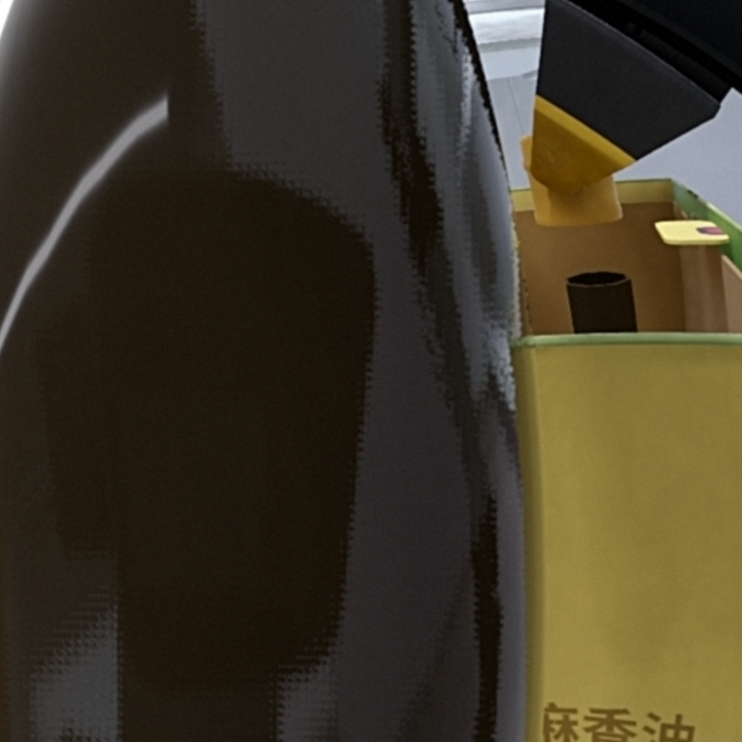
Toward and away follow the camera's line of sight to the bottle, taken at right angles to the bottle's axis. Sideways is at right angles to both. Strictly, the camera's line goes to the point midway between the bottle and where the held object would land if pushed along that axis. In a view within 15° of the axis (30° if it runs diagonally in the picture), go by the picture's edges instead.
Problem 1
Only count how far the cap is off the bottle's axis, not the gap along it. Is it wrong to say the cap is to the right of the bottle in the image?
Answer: Yes
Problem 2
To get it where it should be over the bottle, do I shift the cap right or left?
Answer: right
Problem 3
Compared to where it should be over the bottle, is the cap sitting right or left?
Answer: left
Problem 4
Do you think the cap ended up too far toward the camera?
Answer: Yes
